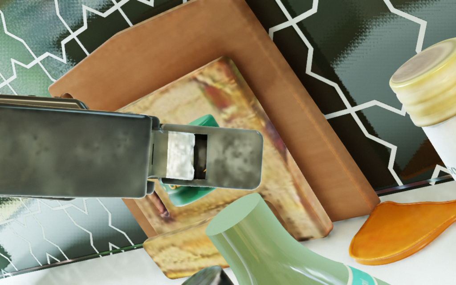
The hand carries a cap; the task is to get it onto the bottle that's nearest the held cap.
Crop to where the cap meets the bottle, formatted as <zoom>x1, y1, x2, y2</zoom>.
<zoom>160, 120, 290, 250</zoom>
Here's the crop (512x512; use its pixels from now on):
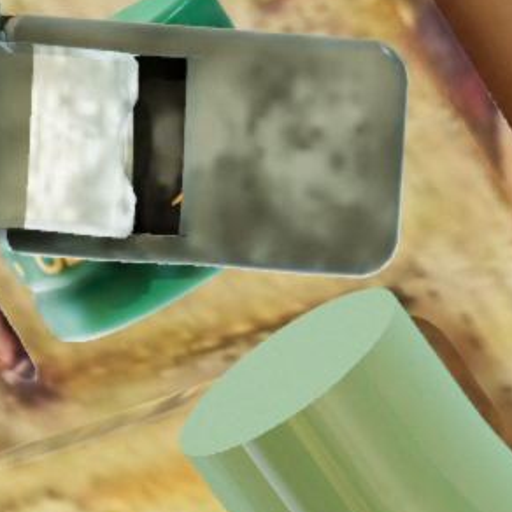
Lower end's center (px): (193, 258)
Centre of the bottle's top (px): (286, 370)
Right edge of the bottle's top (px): (393, 291)
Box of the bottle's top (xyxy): [179, 287, 394, 456]
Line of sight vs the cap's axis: 80 deg
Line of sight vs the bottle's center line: 73 deg
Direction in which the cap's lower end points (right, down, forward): [0.53, 0.84, 0.14]
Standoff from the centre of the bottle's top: 12 mm
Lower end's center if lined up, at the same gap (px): (215, 272)
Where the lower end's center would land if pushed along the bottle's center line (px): (262, 353)
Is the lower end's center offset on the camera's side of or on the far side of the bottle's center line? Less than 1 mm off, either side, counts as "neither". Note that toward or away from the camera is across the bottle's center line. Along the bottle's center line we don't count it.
Far side
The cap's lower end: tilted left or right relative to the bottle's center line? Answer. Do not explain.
Left
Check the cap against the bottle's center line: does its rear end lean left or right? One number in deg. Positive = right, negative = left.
3
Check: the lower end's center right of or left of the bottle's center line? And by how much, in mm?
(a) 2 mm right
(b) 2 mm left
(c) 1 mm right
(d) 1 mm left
d
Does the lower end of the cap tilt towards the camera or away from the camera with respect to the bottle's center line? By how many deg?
Towards, 5 deg
